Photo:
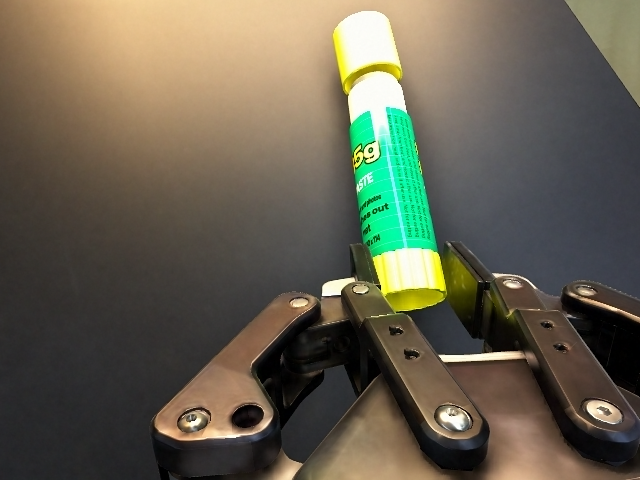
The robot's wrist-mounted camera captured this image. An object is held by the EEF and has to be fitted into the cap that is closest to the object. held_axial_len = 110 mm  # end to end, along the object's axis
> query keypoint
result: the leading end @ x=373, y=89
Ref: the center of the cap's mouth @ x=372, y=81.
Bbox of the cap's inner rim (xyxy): [345, 63, 400, 97]
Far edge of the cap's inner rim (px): x=375, y=96
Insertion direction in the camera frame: [-0.17, -0.96, 0.24]
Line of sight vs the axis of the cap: 58°
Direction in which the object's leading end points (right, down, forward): [-0.07, -0.90, 0.43]
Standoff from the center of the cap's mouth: 3.7 mm
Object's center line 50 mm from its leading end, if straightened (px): x=394, y=182
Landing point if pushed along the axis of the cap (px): x=372, y=83
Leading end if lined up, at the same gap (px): x=373, y=88

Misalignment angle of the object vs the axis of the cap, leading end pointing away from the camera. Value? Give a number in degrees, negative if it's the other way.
12

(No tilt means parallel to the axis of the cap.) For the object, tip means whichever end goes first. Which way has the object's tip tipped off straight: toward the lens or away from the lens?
Away from the lens, by 12°.

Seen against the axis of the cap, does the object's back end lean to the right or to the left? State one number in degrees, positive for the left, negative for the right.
3

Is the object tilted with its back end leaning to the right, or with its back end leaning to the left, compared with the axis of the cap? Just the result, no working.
Left

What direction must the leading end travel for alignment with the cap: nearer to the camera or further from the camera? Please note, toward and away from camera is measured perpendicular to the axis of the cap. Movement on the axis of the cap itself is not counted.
Nearer
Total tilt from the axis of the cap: 13°
